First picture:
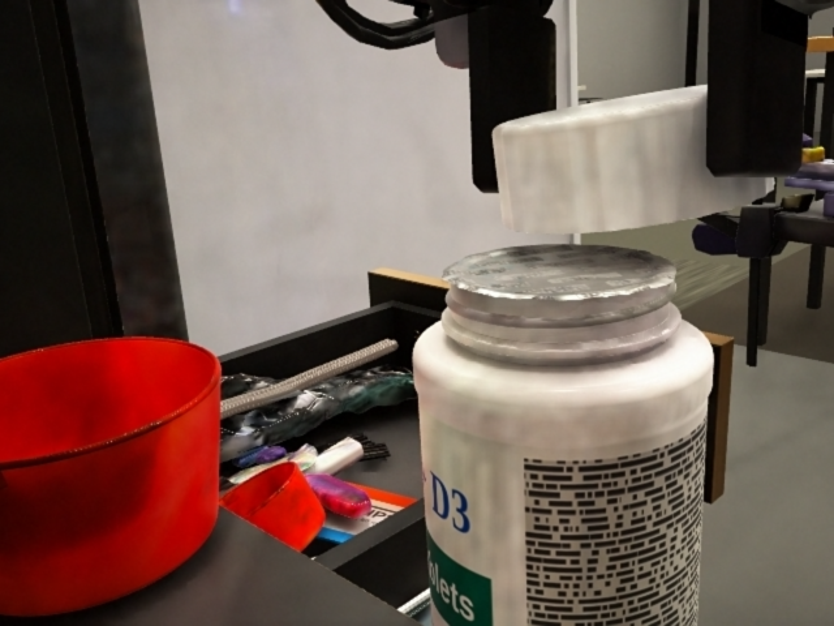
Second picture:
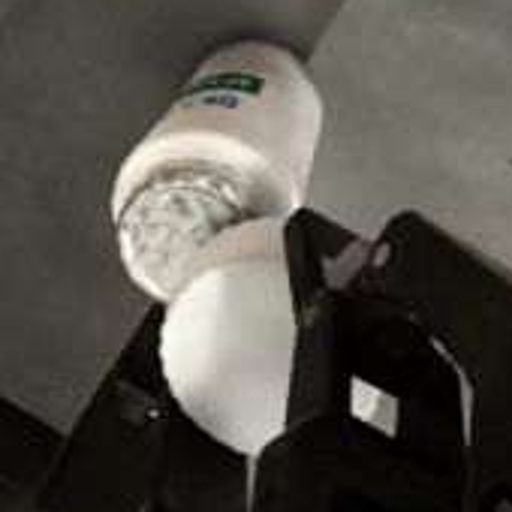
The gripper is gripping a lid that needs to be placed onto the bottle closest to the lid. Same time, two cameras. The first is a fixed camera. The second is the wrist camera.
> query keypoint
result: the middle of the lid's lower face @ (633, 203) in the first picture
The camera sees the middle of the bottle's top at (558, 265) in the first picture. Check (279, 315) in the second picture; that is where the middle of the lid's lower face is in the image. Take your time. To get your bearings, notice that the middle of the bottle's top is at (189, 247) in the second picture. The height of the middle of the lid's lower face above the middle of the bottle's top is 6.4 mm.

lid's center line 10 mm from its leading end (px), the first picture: (627, 152)
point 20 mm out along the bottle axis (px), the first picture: (556, 150)
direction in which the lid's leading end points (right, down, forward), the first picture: [0.18, 0.95, 0.25]
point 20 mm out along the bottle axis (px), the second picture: (166, 295)
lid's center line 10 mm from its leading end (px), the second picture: (274, 338)
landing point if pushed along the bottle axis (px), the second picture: (283, 299)
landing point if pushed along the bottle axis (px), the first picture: (632, 235)
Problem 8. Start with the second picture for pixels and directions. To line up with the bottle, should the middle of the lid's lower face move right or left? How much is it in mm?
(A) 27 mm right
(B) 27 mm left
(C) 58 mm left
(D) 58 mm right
B
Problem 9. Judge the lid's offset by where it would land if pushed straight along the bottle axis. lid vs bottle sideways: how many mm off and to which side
27 mm, right
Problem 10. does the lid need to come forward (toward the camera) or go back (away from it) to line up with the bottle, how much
forward, 5 mm
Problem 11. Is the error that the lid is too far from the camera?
Yes
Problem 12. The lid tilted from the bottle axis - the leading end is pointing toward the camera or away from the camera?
away
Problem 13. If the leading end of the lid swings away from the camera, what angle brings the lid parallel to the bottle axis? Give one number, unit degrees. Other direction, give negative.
-7
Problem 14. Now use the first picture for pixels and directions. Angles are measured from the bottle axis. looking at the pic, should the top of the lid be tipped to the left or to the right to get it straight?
right
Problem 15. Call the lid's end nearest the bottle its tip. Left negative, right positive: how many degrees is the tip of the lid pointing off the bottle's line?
7°
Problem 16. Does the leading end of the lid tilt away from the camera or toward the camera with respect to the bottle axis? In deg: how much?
toward, 1°
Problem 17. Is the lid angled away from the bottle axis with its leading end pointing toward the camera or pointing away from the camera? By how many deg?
toward, 1°
